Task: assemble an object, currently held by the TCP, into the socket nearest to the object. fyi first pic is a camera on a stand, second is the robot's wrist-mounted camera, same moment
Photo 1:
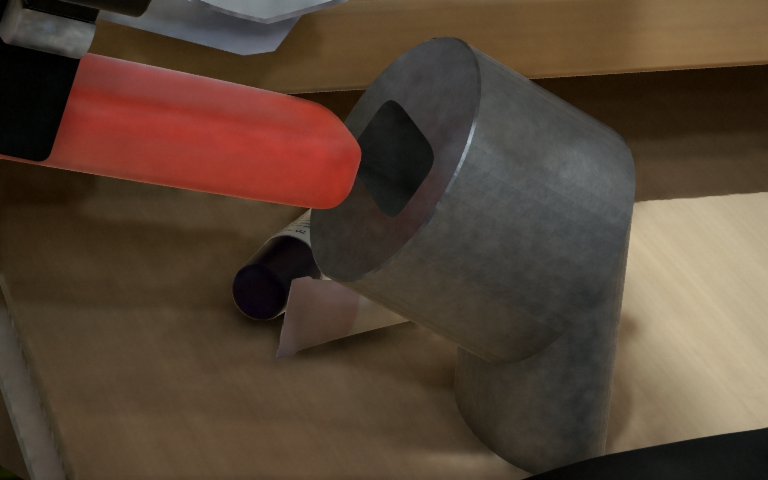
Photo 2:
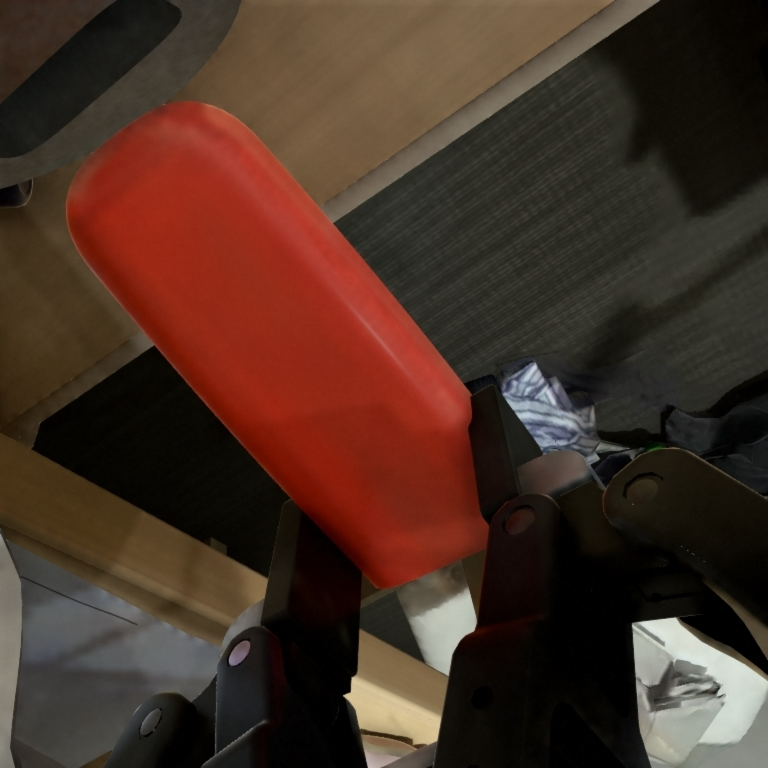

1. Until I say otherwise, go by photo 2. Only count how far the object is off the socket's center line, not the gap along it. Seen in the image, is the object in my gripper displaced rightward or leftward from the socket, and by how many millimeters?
Rightward, 1 mm
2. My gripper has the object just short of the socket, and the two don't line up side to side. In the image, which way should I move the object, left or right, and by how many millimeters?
Left, 1 mm
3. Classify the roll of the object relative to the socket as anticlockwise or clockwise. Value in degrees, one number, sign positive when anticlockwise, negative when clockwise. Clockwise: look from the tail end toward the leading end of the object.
2
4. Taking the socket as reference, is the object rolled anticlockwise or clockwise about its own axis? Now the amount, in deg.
2° anticlockwise
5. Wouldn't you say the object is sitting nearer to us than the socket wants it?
No
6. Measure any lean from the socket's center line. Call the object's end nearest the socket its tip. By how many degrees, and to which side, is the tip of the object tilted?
7° to the left
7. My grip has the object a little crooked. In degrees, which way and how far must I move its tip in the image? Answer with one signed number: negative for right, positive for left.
-7°
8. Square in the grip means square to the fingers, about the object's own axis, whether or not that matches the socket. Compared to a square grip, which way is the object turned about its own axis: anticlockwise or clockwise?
anticlockwise
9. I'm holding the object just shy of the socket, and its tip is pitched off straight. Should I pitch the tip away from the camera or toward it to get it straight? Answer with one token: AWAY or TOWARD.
AWAY
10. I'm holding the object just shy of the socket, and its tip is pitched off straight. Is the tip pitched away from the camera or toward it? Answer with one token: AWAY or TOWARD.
TOWARD
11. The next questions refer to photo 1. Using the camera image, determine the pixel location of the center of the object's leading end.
[349, 160]
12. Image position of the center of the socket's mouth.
[391, 157]
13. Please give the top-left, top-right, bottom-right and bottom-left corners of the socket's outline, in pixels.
[391, 90], [439, 157], [391, 226], [345, 156]
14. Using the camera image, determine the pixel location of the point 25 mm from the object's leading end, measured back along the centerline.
[250, 141]
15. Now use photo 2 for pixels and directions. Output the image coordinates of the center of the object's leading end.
[114, 135]
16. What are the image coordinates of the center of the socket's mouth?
[72, 83]
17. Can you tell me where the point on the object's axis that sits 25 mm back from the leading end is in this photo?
[216, 254]
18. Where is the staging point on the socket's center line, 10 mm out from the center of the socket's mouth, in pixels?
[111, 139]
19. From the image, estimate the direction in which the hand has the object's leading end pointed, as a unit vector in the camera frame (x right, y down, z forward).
[-0.57, -0.70, -0.43]
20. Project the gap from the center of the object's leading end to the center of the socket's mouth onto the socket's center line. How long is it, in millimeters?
8 mm
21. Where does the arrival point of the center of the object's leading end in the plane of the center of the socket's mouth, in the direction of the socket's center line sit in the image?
[86, 93]
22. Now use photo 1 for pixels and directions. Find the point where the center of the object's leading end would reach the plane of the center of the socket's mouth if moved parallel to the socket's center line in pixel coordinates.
[375, 174]
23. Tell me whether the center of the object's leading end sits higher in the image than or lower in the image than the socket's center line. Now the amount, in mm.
5 mm lower
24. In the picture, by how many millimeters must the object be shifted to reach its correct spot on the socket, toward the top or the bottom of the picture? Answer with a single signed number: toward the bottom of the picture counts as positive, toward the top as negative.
-5 mm
